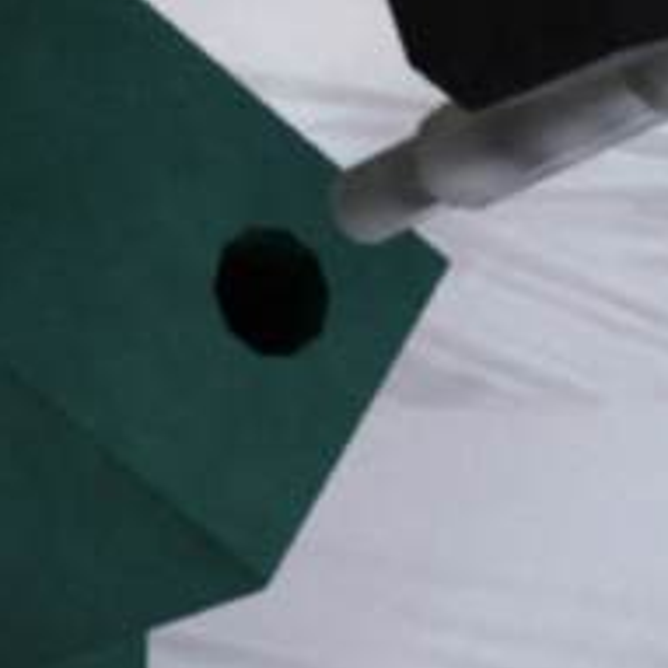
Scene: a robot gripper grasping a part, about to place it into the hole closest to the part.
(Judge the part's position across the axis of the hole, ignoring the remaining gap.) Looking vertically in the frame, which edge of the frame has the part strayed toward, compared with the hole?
The top edge
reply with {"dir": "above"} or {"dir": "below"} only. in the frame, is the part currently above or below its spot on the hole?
{"dir": "above"}
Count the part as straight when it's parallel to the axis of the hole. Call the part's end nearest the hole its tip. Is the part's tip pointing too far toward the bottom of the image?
Yes
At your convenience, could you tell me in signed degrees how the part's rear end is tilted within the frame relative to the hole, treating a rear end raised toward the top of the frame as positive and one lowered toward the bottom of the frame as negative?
+1.8°
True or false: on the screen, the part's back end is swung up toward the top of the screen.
True
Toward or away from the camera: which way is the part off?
Toward the camera
